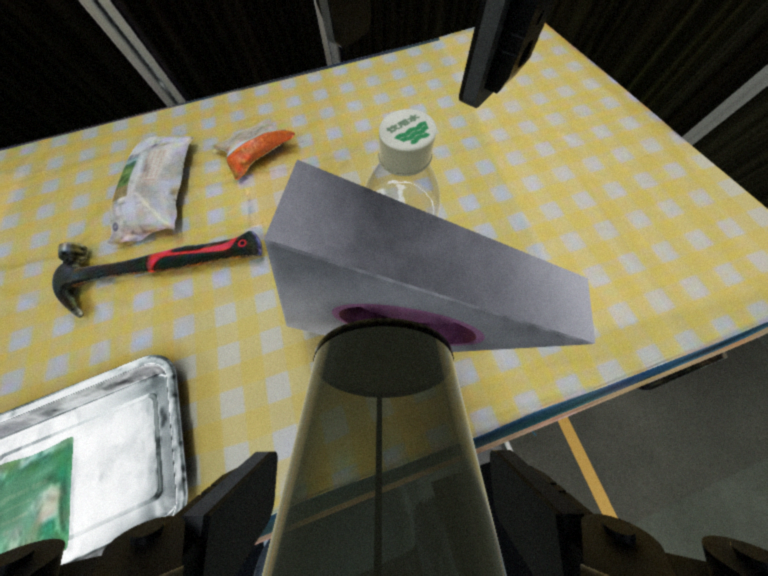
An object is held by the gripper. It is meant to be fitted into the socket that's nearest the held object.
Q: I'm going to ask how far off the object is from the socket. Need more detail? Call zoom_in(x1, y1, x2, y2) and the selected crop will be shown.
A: zoom_in(190, 166, 600, 576)
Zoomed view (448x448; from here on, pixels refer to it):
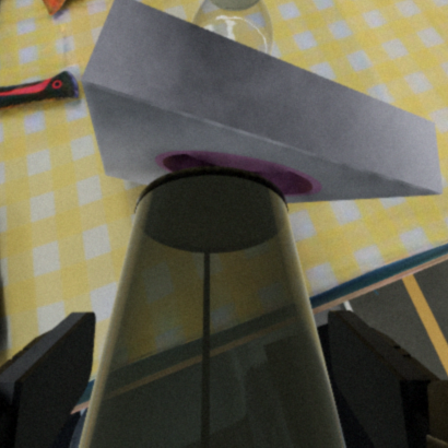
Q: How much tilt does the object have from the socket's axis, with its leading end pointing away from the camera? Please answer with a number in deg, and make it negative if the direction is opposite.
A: 26.6
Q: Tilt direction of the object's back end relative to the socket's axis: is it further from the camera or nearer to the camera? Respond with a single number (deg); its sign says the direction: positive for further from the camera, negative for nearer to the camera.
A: -26.6
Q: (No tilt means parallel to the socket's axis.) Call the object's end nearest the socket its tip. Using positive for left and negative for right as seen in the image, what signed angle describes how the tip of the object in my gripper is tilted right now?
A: 10.2°
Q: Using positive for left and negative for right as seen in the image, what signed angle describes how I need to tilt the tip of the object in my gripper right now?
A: -10.2°
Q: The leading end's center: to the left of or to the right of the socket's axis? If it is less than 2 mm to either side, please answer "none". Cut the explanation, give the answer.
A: left
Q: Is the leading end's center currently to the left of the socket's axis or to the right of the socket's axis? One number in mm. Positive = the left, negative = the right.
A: 10
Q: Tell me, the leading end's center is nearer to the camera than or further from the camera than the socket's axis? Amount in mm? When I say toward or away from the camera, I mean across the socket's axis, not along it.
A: Can't tell exactly from this view: somewhere between 4 mm nearer and 9 mm further. I'd look again from closer, or from another side.
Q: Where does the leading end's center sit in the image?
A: (211, 213)
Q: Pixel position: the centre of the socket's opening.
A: (234, 177)
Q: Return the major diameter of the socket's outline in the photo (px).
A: 152 px
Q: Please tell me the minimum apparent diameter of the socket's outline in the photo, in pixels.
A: 32 px
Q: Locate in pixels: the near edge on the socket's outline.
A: (241, 158)
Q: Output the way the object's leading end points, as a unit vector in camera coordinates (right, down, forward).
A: [0.00, -0.68, 0.73]
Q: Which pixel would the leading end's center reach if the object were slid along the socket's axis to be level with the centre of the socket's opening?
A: (218, 175)
